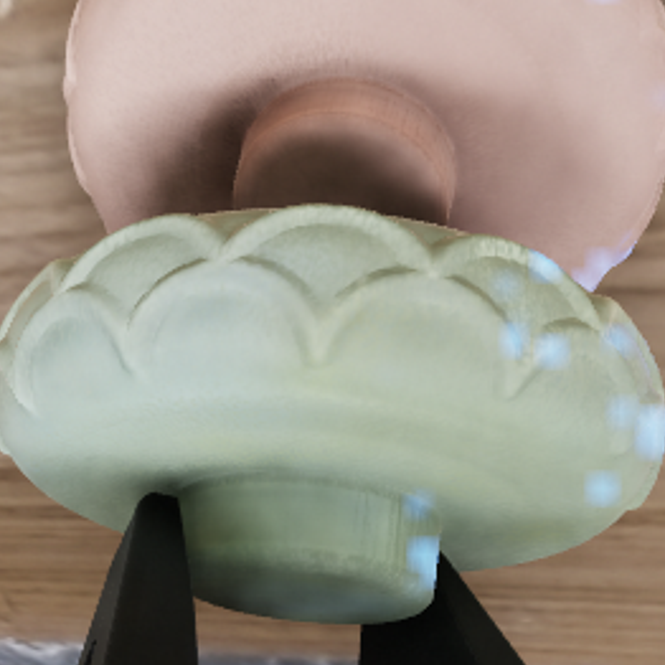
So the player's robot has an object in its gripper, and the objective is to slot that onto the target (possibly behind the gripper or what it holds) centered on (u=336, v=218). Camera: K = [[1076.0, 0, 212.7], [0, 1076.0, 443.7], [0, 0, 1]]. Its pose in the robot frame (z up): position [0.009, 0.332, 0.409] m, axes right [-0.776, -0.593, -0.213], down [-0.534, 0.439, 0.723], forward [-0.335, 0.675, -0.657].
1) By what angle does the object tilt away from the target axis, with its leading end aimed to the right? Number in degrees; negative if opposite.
-7
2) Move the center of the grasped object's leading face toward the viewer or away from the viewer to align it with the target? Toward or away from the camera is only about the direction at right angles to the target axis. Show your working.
Leading end at (321,356), target at (336,218)
Gap along the axis ≈ 21.5 mm
Pushed straight on, it lands at (347,236)
Its miss has a component of 15.3 px away from the viewer
Scale that way ≈ 6.94 px/mm
Offset = 15.3 / 6.94 = 2.2 mm
=> toward
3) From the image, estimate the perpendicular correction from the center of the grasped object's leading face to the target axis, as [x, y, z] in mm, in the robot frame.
[2.7, -0.9, 0.0]
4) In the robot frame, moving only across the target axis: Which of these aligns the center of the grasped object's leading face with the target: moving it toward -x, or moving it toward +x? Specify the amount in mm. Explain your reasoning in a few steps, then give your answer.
Move to the right ≈ -1.8 mm, along [-0.85, -0.53, 0.00]
Move away from the viewer ≈ -2.2 mm, along [-0.53, 0.85, 0.00]
x: -1.8 × -0.85 + -2.2 × -0.53 = 2.7 mm
=> +x, 2.7 mm
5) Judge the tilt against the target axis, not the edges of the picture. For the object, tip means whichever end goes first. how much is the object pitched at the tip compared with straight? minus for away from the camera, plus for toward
+22°
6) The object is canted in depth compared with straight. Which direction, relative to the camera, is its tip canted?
Toward the camera
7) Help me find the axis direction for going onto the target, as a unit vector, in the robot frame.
[0.00, 0.00, -1.00]
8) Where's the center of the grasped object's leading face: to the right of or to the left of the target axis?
right
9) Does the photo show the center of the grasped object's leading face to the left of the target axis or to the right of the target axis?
right
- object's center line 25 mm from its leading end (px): (300,585)
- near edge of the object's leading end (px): (380,192)
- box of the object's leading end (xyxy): [32, 190, 633, 458]
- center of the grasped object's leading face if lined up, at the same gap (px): (308,337)
